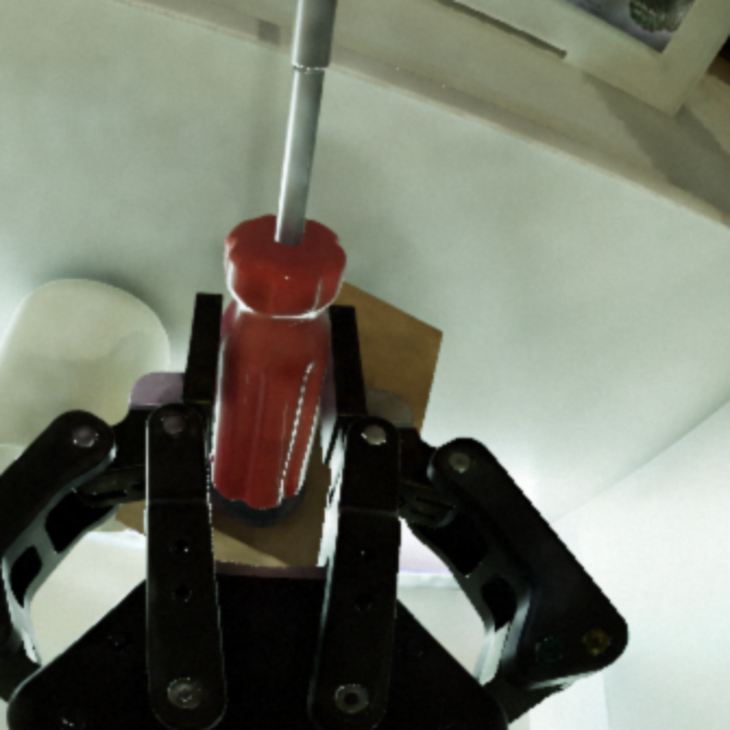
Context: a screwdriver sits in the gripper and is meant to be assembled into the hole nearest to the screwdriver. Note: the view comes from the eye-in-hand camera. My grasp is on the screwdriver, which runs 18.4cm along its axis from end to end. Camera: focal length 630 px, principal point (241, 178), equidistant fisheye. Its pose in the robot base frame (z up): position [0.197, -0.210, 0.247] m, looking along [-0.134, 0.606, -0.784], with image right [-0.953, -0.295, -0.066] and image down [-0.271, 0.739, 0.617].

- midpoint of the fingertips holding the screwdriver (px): (274, 323)
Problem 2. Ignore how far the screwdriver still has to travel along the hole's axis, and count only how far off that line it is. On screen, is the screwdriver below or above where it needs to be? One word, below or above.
below
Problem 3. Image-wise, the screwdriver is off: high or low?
Low
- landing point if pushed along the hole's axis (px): (252, 480)
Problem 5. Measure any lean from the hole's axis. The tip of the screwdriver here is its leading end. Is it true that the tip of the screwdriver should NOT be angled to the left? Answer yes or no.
no
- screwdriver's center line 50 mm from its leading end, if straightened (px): (318, 399)
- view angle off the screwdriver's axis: 38°
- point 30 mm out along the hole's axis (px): (286, 434)
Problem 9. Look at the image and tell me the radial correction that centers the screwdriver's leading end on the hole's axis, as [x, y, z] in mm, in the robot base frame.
[-0.2, 0.0, -2.0]
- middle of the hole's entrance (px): (253, 475)
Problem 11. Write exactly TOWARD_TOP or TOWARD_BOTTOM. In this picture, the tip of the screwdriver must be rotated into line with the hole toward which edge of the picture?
TOWARD_TOP
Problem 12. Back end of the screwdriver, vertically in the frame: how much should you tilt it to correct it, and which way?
14°, down
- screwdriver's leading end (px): (256, 475)
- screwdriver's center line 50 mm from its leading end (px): (273, 360)
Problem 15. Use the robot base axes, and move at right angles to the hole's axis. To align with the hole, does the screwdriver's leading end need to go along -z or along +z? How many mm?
-z, 2.0 mm
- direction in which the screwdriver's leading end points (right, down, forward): [-0.07, 0.90, 0.43]
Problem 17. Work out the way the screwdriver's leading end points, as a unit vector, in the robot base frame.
[-0.23, 0.95, 0.22]
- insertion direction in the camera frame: [-0.30, 0.74, 0.61]
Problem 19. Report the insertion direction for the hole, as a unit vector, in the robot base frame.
[0.00, 1.00, 0.00]
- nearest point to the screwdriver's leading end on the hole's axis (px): (257, 470)
